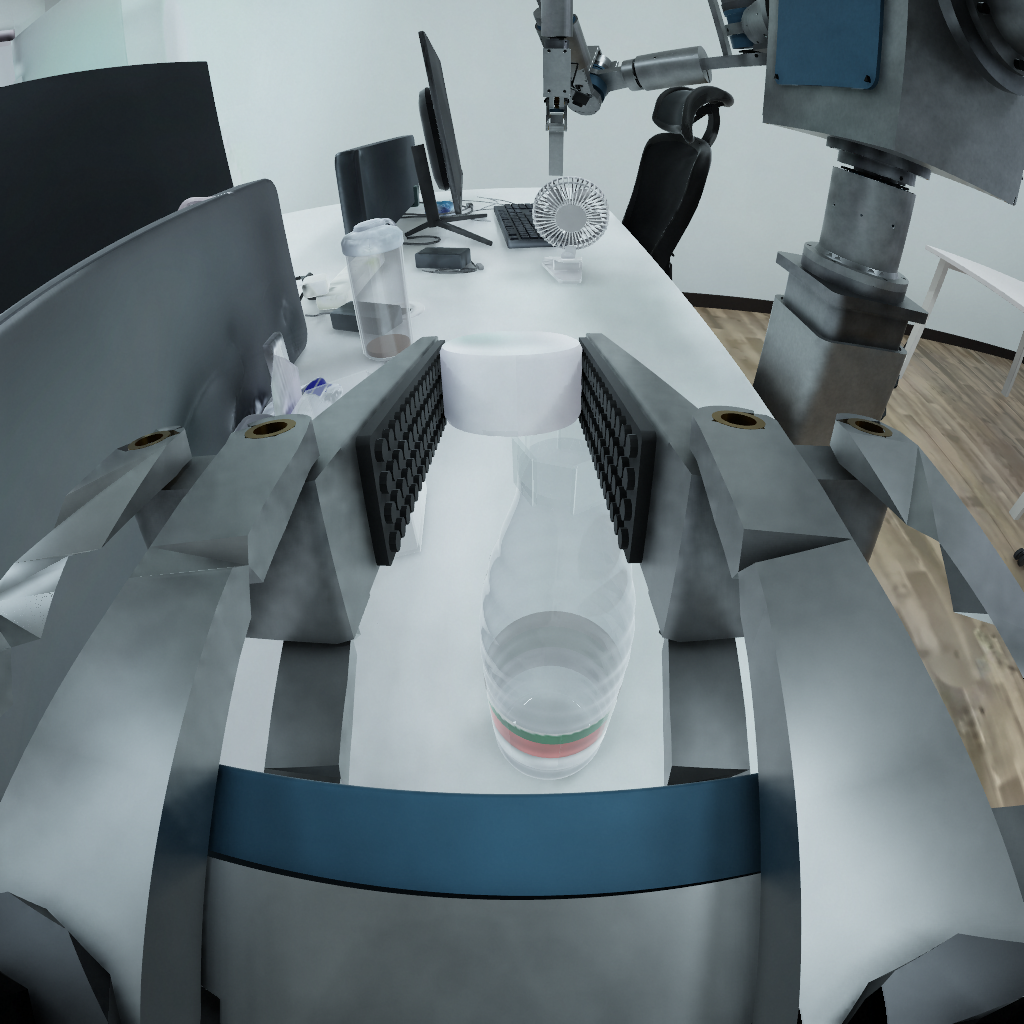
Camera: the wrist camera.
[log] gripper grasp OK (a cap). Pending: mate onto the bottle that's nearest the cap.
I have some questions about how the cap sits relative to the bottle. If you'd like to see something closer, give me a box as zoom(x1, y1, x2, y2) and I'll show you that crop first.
zoom(330, 250, 700, 620)
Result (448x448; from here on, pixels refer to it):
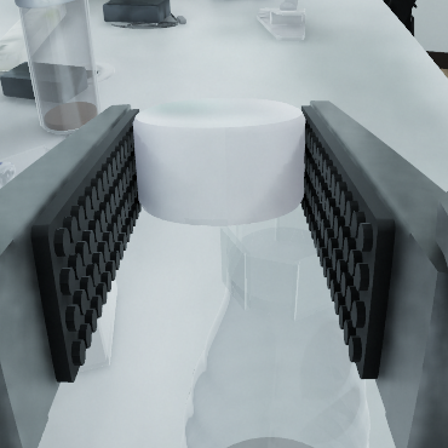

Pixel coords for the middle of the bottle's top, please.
(286, 222)

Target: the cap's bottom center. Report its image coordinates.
(221, 201)

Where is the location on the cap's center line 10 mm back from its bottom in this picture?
(220, 153)

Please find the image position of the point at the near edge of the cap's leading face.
(215, 229)

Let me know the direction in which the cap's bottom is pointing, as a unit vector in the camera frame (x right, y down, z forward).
[0.02, 0.88, 0.48]

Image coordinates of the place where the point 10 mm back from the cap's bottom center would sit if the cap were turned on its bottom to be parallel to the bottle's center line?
(219, 159)

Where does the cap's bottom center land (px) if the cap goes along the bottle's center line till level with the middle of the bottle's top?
(221, 224)

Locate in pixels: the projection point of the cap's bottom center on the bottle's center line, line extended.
(287, 199)

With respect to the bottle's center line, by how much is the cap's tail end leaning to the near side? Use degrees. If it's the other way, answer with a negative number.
-16

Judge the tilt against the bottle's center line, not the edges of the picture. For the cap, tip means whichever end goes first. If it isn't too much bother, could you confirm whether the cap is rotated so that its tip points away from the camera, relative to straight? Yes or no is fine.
No

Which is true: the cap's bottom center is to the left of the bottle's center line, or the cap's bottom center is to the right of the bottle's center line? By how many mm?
13 mm left

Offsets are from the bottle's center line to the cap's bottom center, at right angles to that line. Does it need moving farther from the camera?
Yes.

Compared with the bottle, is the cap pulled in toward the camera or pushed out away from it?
Pulled in
